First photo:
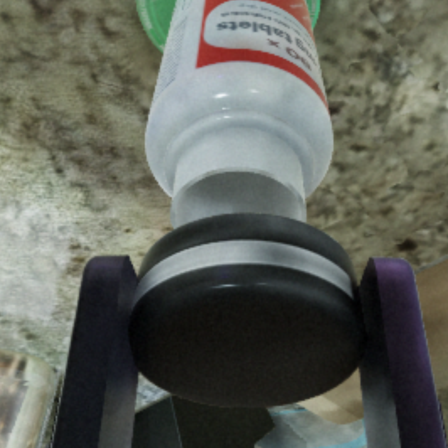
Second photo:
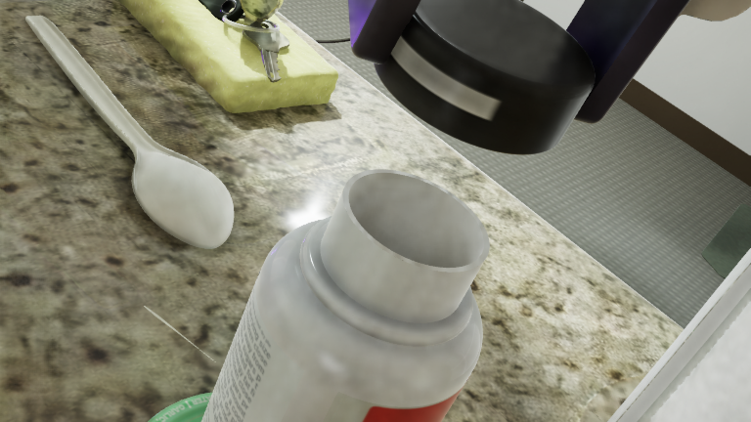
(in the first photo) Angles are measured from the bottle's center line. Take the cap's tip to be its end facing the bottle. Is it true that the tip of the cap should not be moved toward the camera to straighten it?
Yes

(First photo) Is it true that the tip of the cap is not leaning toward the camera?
No

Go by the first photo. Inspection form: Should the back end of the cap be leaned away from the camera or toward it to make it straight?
The back end should be leaned 2.5° toward the camera.

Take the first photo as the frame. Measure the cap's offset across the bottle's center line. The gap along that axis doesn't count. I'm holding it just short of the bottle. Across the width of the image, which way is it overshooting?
To the right.

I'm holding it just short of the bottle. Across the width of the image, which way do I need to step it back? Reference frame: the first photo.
To the left.

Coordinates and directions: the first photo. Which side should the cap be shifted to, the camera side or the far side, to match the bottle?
The far side, 9.9 mm.

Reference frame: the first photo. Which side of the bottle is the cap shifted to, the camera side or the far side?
The camera side, 9.9 mm.
